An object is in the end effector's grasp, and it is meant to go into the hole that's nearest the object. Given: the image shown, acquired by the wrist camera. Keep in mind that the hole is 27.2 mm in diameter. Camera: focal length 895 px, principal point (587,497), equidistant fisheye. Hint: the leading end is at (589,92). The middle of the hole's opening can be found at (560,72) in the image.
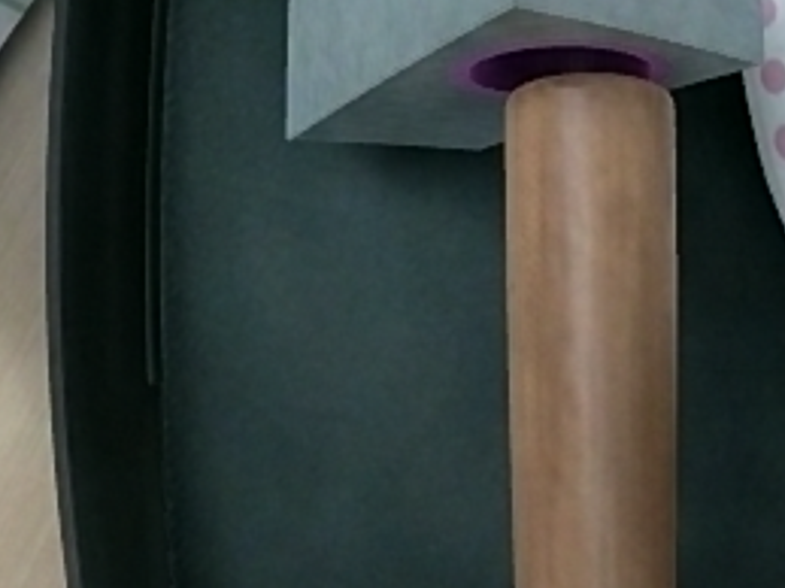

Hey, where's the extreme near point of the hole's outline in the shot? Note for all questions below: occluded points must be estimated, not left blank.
(558,46)
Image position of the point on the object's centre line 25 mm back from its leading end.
(591,253)
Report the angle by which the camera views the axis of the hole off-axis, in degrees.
74
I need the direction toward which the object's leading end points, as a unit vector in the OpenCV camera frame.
[-0.01, -0.98, -0.18]
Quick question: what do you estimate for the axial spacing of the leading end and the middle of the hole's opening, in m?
0.0025
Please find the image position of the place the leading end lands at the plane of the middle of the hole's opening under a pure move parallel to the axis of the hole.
(589,77)
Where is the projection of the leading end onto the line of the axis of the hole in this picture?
(560,88)
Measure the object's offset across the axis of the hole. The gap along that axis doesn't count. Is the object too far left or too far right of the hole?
right
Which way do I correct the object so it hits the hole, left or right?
left
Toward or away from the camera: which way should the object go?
Toward the camera
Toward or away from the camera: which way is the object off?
Away from the camera
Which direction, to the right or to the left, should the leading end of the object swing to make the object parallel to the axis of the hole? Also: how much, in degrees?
1 deg left
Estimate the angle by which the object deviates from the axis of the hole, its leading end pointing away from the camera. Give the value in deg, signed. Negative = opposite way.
1
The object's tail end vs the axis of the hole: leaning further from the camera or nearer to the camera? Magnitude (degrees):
1 deg nearer
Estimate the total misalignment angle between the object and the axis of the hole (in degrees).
1
